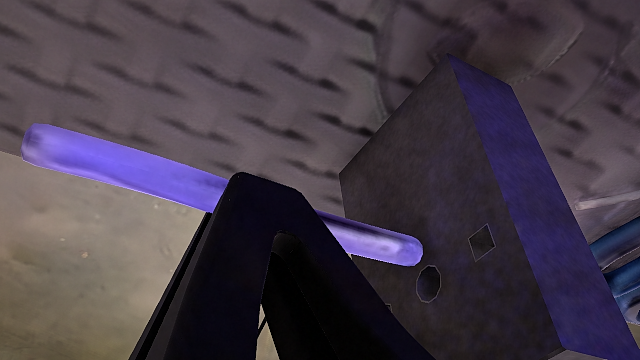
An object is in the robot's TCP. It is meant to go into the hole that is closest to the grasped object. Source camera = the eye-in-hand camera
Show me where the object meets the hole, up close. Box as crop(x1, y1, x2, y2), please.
crop(260, 130, 480, 350)
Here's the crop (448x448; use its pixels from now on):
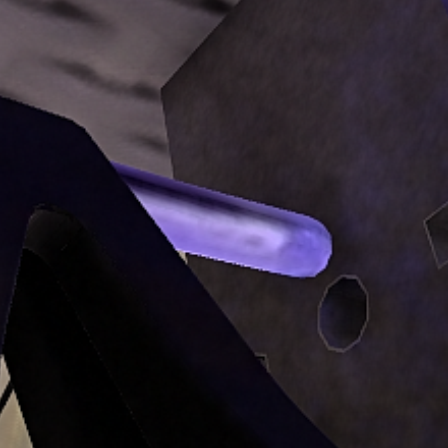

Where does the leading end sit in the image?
[317, 251]

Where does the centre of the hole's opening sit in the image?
[342, 312]

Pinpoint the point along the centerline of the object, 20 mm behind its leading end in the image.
[174, 210]

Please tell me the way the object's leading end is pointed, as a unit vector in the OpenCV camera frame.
[0.81, 0.27, 0.51]

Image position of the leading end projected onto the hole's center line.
[300, 301]

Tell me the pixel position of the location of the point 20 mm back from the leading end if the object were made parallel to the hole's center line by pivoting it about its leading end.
[167, 205]

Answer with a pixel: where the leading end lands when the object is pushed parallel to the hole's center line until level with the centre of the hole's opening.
[359, 264]

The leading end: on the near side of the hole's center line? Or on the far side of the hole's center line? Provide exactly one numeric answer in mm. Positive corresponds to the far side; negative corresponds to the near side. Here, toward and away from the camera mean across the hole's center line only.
-0.6

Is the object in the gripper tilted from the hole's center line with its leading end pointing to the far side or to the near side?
Far side

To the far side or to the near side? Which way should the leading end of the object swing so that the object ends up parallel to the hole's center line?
Near side

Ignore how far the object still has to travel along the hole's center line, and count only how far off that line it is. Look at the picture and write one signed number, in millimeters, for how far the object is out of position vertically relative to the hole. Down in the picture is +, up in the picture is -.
-5.7 mm
